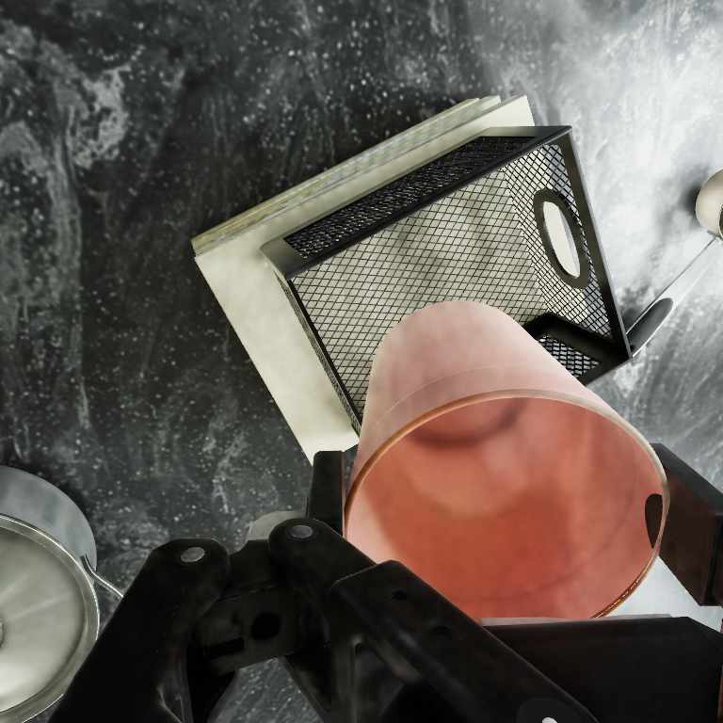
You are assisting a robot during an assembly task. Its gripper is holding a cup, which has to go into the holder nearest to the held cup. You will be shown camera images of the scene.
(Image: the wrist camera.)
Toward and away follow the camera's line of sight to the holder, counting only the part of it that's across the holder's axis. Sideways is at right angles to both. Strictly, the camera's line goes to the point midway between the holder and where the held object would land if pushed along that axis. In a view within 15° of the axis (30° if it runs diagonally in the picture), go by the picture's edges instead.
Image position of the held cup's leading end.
(452, 375)

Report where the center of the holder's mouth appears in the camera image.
(478, 323)

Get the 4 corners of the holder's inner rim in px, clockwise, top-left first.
(289, 279), (568, 132), (630, 358), (398, 492)

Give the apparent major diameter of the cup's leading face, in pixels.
163

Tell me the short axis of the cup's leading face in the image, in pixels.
142

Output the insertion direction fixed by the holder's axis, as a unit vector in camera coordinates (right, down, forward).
[-0.28, -0.32, 0.90]

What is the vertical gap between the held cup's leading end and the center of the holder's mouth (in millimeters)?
13

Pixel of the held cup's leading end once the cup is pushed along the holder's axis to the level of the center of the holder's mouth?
(437, 363)

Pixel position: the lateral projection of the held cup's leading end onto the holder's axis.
(495, 333)

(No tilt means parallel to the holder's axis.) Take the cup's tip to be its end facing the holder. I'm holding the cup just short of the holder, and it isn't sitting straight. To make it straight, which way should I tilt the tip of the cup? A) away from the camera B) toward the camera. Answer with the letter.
B

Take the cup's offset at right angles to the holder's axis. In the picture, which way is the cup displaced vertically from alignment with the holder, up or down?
Down

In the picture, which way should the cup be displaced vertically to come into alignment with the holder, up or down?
Up

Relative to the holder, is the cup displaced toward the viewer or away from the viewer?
Toward the viewer

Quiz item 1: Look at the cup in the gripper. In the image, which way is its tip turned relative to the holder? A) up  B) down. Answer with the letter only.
A
